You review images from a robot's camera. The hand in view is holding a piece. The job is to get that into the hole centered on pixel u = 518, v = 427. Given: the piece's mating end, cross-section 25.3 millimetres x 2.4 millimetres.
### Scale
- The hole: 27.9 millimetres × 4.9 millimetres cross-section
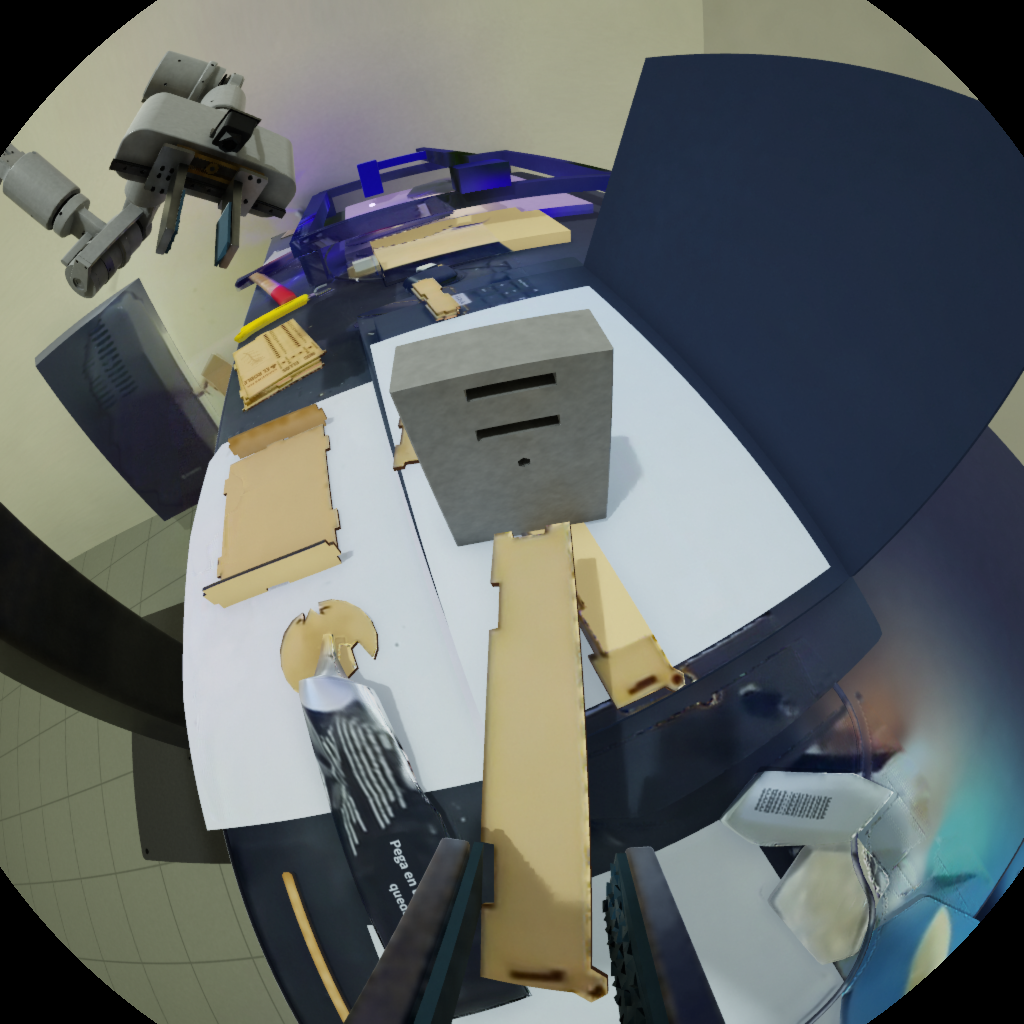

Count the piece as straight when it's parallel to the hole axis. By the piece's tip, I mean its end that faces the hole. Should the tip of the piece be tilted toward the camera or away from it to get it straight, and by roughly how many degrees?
Toward the camera, 5.6°
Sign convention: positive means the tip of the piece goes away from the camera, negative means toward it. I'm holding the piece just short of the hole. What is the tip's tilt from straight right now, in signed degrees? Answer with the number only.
5.6
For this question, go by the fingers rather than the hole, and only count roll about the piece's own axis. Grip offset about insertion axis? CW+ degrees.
-14.4°
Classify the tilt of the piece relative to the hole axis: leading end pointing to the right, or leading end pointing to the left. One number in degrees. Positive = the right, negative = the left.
8.1
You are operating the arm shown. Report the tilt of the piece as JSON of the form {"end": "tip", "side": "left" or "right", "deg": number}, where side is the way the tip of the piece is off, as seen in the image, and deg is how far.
{"end": "tip", "side": "right", "deg": 8.1}
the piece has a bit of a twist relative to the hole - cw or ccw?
ccw
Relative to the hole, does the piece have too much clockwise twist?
No.
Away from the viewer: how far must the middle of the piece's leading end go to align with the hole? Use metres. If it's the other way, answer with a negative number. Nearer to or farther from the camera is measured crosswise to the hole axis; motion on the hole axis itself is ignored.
-0.0192
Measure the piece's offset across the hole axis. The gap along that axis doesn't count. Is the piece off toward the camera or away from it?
away
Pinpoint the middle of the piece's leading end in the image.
(532, 529)
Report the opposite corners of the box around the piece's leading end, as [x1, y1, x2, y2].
[494, 520, 570, 538]
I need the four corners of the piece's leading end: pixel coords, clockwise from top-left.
(494, 533), (569, 520), (570, 525), (496, 538)
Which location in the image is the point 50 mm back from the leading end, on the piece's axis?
(532, 680)
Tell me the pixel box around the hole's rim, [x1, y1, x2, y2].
[474, 414, 560, 441]
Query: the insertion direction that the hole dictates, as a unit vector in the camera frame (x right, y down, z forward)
[-0.13, -0.79, 0.60]
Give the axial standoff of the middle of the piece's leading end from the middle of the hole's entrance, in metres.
0.0272 m
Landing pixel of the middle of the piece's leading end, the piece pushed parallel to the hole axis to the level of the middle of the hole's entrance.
(519, 468)
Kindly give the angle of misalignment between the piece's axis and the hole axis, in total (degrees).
9.8°
